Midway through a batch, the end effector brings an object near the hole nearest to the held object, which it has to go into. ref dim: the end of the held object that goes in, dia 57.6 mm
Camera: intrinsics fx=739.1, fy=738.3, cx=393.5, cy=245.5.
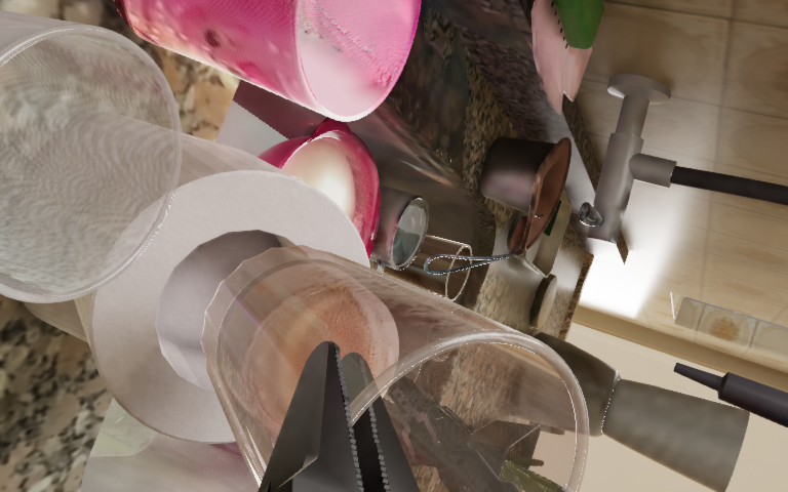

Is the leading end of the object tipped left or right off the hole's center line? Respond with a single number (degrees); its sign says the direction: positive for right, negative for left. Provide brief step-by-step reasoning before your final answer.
Leading end at (284, 325)
50 mm back along its center line: (360, 398)
If it were straight, that would be at (357, 400)
The difference has a component of 2.5 px right
At about 3.94 px/mm, that's 2.5 / 3.94 = 0.6 mm
Its rear end leans asin(0.6 / 50) = 1° that way, so its leading end points left
=> -1
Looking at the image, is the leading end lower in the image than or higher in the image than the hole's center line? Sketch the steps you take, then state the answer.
Leading end at (284, 325), hole at (244, 313)
Gap along the axis ≈ 38.7 mm
Pushed straight in, it lands at (244, 284)
Its miss has a component of 28.2 px toward the top of the picture
Scale that way ≈ 2.75 px/mm
Offset = 28.2 / 2.75 = 10.3 mm
=> Higher
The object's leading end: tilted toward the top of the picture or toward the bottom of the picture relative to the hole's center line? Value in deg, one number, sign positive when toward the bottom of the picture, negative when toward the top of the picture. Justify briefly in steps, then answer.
Leading end at (284, 325)
50 mm back along its center line: (360, 398)
If it were straight, that would be at (357, 400)
The difference has a component of 1.6 px toward the top of the picture
At about 3.76 px/mm, that's 1.6 / 3.76 = 0.4 mm
Its rear end leans asin(0.4 / 50) = 0° that way
=> 0
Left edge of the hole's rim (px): (155, 329)
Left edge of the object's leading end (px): (199, 343)
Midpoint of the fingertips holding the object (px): (335, 342)
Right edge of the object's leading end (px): (360, 309)
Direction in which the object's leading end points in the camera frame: [-0.48, -0.26, 0.84]
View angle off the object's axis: 30°
